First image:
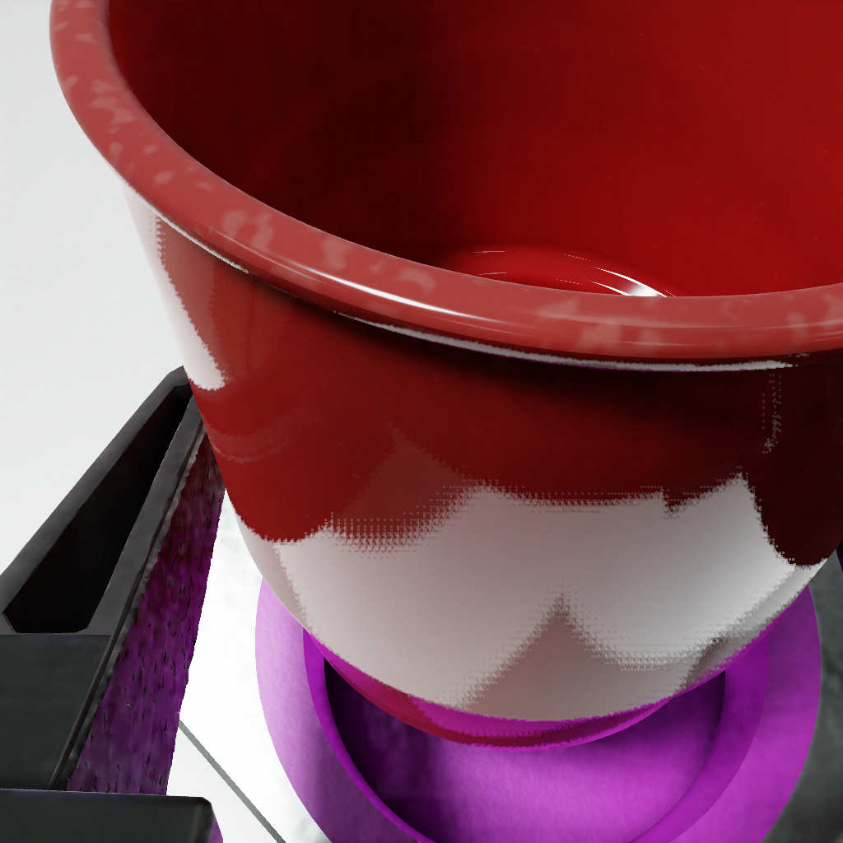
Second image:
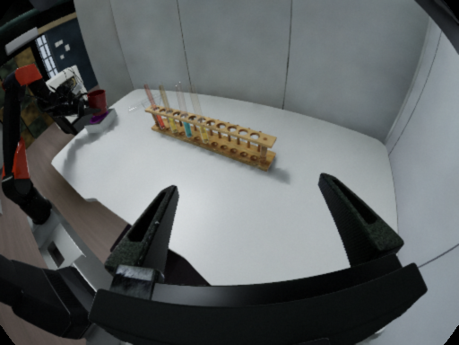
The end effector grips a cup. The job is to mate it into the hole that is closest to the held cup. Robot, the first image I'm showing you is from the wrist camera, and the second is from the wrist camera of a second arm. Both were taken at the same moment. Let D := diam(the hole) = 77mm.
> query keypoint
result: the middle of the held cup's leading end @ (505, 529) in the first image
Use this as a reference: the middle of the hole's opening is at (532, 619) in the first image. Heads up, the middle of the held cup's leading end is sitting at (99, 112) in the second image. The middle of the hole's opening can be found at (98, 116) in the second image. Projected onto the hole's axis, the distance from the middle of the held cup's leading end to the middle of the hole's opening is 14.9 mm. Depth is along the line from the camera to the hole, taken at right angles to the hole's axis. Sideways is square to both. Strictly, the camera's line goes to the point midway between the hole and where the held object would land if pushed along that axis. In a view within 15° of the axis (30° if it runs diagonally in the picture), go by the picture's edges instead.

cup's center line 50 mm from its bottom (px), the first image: (541, 301)
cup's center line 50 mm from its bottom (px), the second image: (97, 101)
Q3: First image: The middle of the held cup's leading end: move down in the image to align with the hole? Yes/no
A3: yes
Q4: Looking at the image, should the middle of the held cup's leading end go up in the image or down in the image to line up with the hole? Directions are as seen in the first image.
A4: down
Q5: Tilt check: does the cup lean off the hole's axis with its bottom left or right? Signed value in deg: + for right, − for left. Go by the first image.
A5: -2
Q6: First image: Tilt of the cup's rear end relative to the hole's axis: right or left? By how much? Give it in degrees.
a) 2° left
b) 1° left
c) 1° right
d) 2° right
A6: d
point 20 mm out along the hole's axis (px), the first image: (544, 593)
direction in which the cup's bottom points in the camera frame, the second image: [-0.16, 0.72, 0.68]
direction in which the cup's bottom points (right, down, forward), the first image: [0.00, 0.60, 0.80]
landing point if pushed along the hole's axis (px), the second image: (100, 115)
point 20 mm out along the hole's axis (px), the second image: (96, 112)
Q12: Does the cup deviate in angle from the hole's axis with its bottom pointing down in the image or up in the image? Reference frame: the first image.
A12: down
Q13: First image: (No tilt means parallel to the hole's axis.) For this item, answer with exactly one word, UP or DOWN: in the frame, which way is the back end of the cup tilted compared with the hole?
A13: UP
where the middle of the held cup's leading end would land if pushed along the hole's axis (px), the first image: (501, 554)
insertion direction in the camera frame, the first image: [0.04, 0.40, 0.92]
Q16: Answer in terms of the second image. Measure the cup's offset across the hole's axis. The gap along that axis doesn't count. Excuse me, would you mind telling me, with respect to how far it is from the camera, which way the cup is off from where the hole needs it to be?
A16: Too far from the camera
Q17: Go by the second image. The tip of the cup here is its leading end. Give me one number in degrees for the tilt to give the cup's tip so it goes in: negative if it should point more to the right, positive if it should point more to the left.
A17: -13°
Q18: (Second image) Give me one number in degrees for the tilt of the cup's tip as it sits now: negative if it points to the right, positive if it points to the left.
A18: +13°
